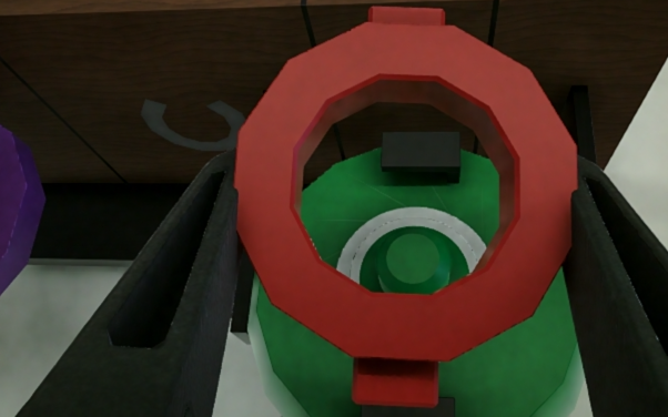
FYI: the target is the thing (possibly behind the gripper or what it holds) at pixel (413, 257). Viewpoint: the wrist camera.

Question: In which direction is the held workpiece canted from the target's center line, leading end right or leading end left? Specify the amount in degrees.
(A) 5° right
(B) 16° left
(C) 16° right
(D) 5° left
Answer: D
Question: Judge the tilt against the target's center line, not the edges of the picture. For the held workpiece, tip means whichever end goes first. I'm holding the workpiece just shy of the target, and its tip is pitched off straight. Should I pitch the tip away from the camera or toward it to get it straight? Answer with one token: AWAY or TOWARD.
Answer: TOWARD
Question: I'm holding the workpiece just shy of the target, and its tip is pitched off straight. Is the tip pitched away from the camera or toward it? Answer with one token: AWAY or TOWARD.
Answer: AWAY
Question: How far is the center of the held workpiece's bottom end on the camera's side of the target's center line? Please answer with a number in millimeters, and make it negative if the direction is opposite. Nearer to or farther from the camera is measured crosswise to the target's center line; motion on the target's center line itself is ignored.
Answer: 1.6
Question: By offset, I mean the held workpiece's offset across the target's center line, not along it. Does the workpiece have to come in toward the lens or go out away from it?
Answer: out
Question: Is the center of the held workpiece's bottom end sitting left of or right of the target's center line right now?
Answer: left
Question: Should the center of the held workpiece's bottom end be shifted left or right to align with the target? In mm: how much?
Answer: 1.8 mm right
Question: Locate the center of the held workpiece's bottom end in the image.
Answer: (400, 197)
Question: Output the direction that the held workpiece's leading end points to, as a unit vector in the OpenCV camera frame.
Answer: [0.01, 0.19, 0.98]
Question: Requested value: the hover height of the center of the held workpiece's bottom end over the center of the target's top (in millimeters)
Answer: 43.0
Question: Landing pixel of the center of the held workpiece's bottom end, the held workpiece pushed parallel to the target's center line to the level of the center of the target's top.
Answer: (406, 263)
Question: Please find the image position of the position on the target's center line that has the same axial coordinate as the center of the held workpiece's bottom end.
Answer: (408, 189)
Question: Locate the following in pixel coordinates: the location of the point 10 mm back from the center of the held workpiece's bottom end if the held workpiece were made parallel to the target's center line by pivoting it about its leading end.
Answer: (397, 175)
